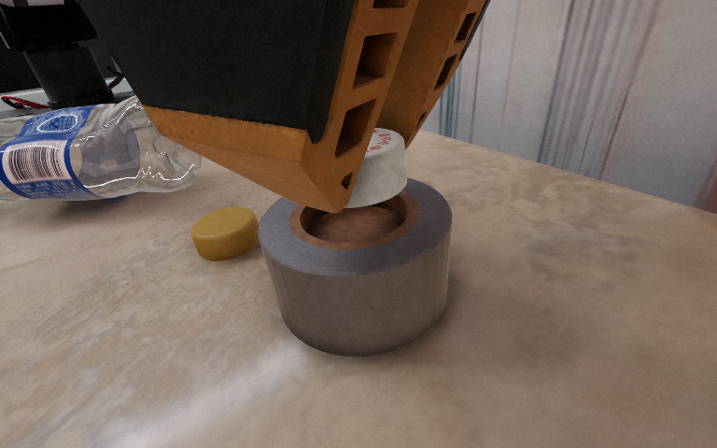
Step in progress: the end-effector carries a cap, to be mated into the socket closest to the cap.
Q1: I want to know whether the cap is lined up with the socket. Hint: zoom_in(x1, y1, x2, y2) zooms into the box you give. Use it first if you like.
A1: zoom_in(230, 60, 470, 300)
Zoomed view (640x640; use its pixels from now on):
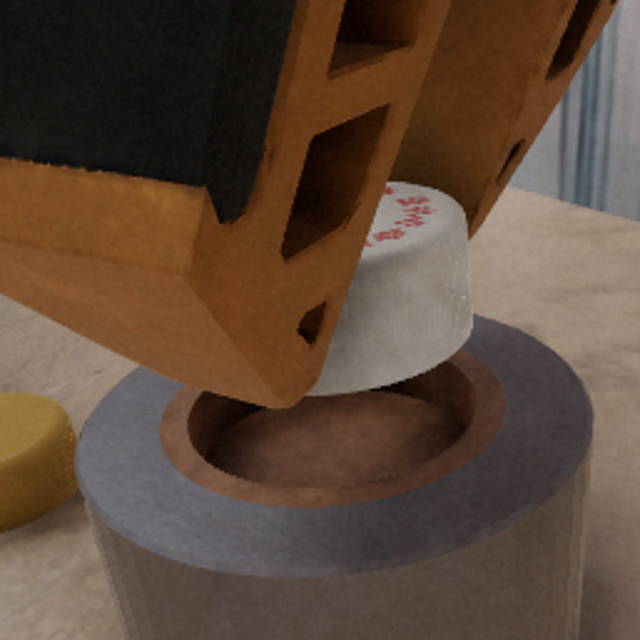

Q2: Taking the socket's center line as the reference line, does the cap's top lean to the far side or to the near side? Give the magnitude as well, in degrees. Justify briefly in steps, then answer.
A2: If it were straight, the cap would be seen about 65° from end-on
It's seen about 66° from end-on
Its top leans 66 - 65 = 1° to the far side, so its leading end points to the near side
Answer: Far side, 1°

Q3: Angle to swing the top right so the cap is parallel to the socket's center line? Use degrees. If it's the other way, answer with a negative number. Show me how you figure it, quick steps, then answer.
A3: Leading end at (335, 331)
10 mm back along its center line: (325, 245)
If it were straight, that would be at (326, 245)
The difference has a component of 1.6 px left
At about 9.42 px/mm, that's 1.6 / 9.42 = 0.2 mm
Its top leans asin(0.2 / 10) = 1° that way, so its leading end points right
Answer: +1

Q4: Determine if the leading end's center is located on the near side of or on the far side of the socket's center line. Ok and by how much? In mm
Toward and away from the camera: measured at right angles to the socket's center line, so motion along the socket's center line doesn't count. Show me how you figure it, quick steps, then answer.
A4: Leading end at (335, 331), socket at (331, 404)
Gap along the axis ≈ 9.7 mm
Pushed straight in, it lands at (343, 405)
Its miss has a component of 3.0 px to the near side
Scale that way ≈ 4.22 px/mm
Offset = 3.0 / 4.22 = 0.7 mm
Answer: Near side, 0.7 mm
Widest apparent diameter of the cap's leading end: 274 px
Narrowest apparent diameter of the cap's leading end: 112 px
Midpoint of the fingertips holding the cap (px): (330, 312)
